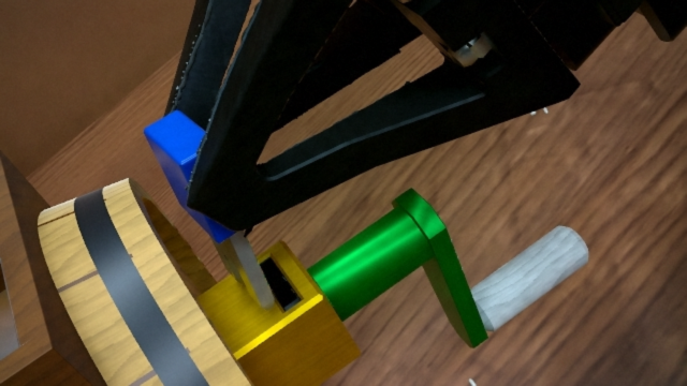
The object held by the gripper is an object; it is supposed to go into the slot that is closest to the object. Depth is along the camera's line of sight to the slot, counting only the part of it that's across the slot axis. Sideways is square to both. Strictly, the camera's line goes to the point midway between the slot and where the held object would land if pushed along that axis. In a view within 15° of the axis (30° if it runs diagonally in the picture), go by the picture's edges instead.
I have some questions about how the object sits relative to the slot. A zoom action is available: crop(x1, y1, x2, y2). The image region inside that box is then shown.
crop(20, 0, 390, 370)
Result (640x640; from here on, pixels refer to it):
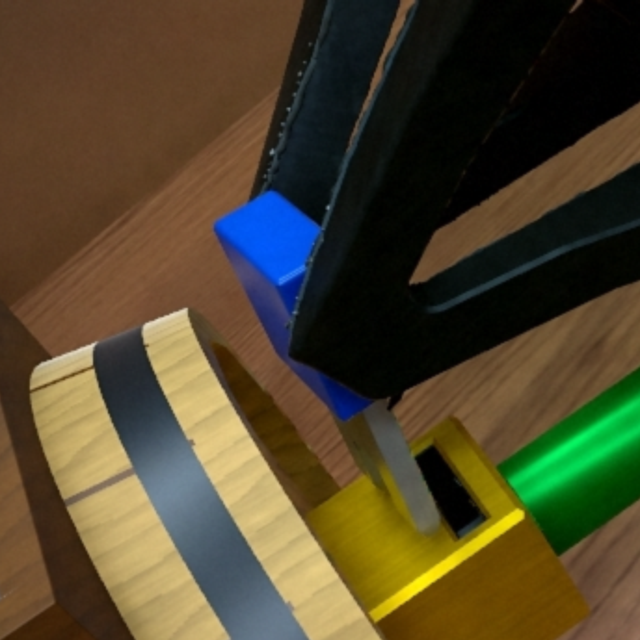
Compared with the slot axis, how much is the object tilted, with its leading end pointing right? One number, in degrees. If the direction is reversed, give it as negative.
-8
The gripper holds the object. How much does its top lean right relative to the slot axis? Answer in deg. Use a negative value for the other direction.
8
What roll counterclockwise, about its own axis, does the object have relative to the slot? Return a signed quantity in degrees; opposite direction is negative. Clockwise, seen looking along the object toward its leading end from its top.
7
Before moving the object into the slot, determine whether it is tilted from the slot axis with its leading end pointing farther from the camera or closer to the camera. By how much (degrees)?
0 degrees
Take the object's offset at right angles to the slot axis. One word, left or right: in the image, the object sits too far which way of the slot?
left
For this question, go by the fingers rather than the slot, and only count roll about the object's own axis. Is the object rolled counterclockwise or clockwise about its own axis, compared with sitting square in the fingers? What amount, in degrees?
Counterclockwise, 10 degrees
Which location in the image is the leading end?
(404, 504)
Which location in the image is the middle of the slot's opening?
(443, 486)
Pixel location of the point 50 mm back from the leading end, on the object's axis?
(276, 237)
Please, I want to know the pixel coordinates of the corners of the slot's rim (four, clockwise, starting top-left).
(402, 459), (431, 439), (487, 516), (456, 538)
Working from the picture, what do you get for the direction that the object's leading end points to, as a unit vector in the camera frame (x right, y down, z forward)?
[0.25, 0.75, 0.61]
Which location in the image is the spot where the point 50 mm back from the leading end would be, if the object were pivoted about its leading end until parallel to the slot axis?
(231, 264)
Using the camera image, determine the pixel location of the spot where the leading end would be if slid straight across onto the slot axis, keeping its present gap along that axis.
(439, 480)
